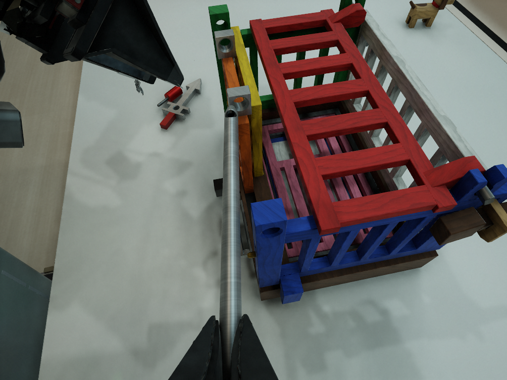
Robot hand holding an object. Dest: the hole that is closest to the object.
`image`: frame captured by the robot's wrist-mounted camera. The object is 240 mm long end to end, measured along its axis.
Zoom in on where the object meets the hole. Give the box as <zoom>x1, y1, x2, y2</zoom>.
<zoom>170, 60, 270, 160</zoom>
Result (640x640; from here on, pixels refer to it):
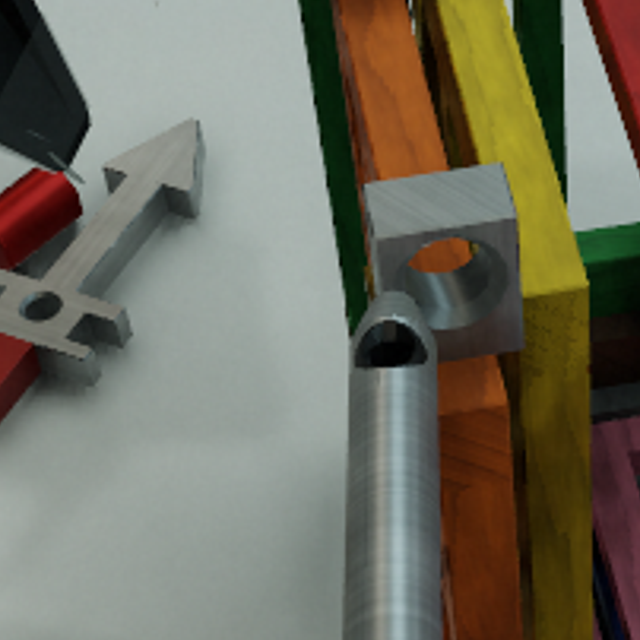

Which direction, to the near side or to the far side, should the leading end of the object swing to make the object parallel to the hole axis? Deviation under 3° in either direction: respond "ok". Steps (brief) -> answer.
Leading end at [393, 309]
30 mm back along its center line: [392, 535]
If it were straight, that would be at [445, 549]
The difference has a component of 21.9 px to the near side
At about 7.9 px/mm, that's 21.9 / 7.9 = 2.8 mm
Its rear end leans asin(2.8 / 30) = 5° that way, so its leading end points to the far side
So: near side

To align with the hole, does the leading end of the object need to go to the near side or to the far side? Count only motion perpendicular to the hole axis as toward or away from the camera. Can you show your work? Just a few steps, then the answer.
Leading end at [393, 309], hole at [450, 283]
Gap along the axis ≈ 7.4 mm
Pushed straight in, it lands at [382, 256]
Its miss has a component of 41.5 px to the near side
Scale that way ≈ 8.14 px/mm
Offset = 41.5 / 8.14 = 5.1 mm
So: far side

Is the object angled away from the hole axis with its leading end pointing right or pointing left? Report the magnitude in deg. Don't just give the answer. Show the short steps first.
Leading end at [393, 309]
30 mm back along its center line: [392, 535]
If it were straight, that would be at [445, 549]
The difference has a component of 47.5 px left
At about 11.83 px/mm, that's 47.5 / 11.83 = 4.0 mm
Its rear end leans asin(4.0 / 30) = 8° that way, so its leading end points right
So: 8° right

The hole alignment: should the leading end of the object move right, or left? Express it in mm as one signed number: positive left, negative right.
-5.9

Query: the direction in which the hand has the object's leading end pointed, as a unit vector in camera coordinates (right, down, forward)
[-0.04, -0.80, 0.60]

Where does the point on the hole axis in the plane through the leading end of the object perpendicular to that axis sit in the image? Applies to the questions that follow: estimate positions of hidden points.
[463, 335]
